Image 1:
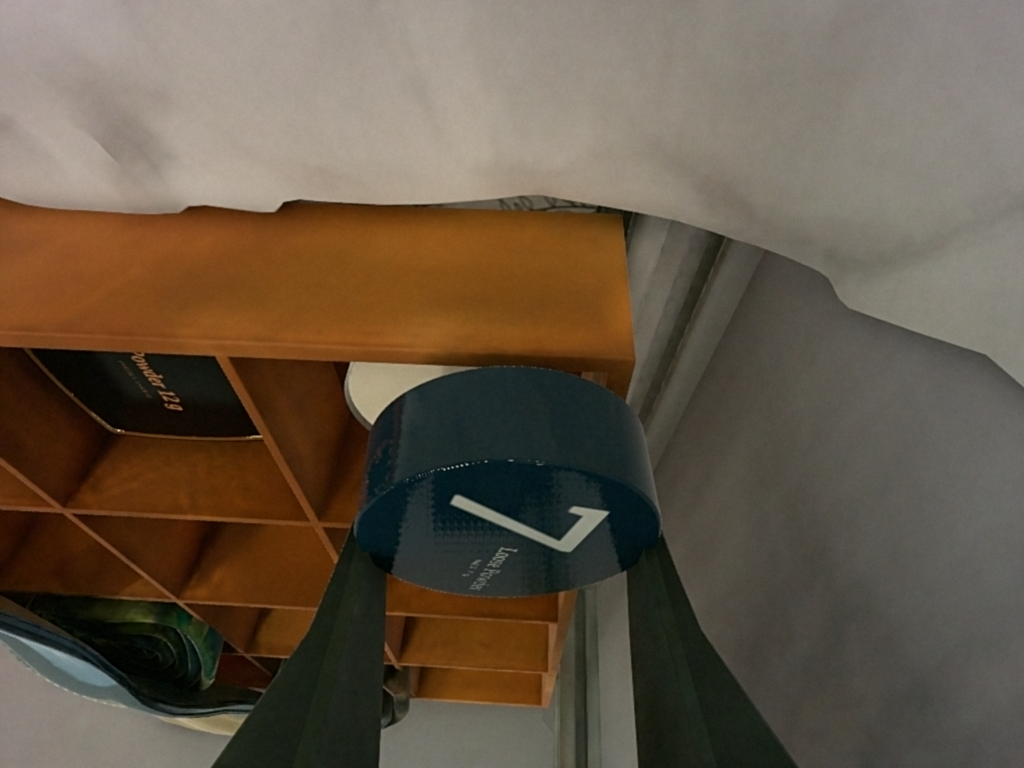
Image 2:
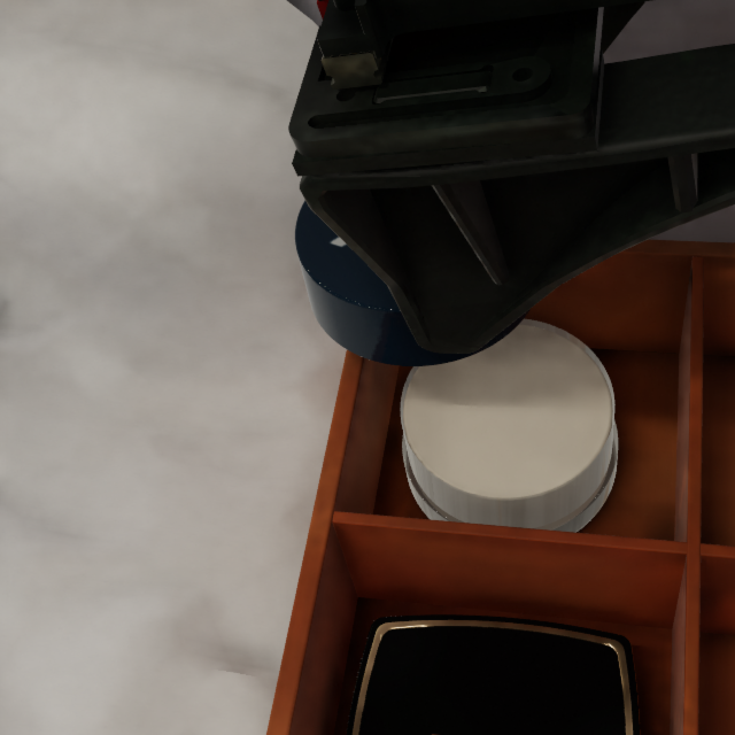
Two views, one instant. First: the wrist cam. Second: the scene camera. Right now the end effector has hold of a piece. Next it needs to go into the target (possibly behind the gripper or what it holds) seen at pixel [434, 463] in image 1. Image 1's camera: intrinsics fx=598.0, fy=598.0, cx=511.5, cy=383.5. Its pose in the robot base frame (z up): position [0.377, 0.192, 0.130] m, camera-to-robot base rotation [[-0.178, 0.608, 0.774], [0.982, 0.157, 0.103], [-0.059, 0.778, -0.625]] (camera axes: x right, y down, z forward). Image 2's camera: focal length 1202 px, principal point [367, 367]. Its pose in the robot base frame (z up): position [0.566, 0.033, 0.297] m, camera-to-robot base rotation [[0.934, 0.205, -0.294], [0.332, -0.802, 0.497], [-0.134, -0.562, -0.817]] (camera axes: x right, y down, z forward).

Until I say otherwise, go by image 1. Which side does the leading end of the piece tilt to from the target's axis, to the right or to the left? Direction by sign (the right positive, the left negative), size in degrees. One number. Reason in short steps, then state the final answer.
Leading end at [507, 455]
20 mm back along its center line: [508, 543]
If it were straight, that would be at [500, 543]
The difference has a component of 8.0 px to the right
At about 5.15 px/mm, that's 8.0 / 5.15 = 1.6 mm
Its rear end leans asin(1.6 / 20) = 5° that way, so its leading end points to the left
So: -5
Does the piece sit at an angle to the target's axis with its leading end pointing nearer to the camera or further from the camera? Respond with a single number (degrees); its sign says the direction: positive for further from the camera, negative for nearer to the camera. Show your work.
Leading end at [507, 455]
20 mm back along its center line: [508, 543]
If it were straight, that would be at [500, 543]
The difference has a component of 1.1 px nearer to the camera
At about 2.19 px/mm, that's 1.1 / 2.19 = 0.5 mm
Its rear end leans asin(0.5 / 20) = 1° that way, so its leading end points further from the camera
So: 1
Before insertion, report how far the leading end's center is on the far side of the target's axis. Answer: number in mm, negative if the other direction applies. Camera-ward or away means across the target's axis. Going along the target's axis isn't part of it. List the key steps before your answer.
Image 1: leading end at [507, 455], target at [434, 463]
Image 2: leading end at [423, 276], target at [521, 377]
Let g be the gap along the axis, d the offset away from image 1's camera, and s the offset to the right in image 1
s ≈ 16.9 mm
In image 1 it looks -3.8 mm out along the axis: 0.86 g + 0.5 d - 0.03 s = -3.8
In image 2 it looks -23.1 mm across the axis (right is positive): 0.97 d + 0.25 s = -23.1
Solving: g = 12.5 mm, d = -28.2 mm
So: -28.2
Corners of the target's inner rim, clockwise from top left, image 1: [224, 353], [610, 371], [576, 537], [318, 522]
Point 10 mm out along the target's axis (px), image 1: [428, 497]
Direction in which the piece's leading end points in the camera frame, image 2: [0.14, 0.63, 0.77]
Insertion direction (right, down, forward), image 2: [0.13, 0.56, 0.82]
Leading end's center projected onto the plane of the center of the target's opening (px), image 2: [428, 306]
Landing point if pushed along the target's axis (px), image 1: [510, 407]
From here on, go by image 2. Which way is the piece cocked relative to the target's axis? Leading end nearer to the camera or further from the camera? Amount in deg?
5 deg nearer
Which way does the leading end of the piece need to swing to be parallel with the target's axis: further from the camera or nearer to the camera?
Further
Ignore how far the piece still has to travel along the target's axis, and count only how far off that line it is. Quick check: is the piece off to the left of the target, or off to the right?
It's off to the left.
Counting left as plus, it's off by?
21.5 mm
